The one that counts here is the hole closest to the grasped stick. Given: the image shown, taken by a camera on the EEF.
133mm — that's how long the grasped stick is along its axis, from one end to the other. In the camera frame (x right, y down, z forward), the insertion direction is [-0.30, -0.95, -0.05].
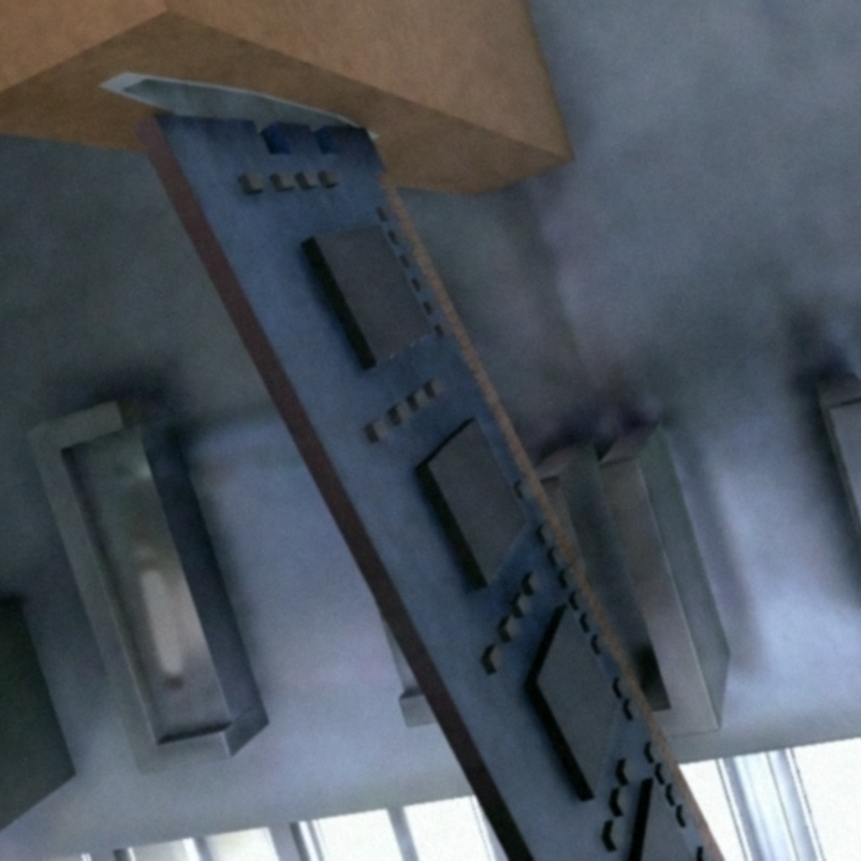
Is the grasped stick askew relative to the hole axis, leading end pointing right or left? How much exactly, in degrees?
9° left
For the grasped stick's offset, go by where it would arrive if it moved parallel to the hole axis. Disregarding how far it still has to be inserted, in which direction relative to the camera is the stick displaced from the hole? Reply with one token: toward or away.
toward
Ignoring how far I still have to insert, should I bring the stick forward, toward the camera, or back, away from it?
I should bring it back.
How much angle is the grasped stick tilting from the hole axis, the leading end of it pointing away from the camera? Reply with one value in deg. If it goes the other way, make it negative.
-1
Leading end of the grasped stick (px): [274, 127]
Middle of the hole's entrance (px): [271, 116]
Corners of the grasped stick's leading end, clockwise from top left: [131, 125], [151, 113], [365, 127], [351, 135]
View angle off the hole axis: 75°
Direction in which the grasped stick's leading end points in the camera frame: [-0.44, -0.89, -0.08]
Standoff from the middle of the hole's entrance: 2 mm
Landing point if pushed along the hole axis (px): [266, 102]
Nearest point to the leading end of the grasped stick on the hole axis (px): [279, 140]
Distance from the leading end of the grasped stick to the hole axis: 4 mm
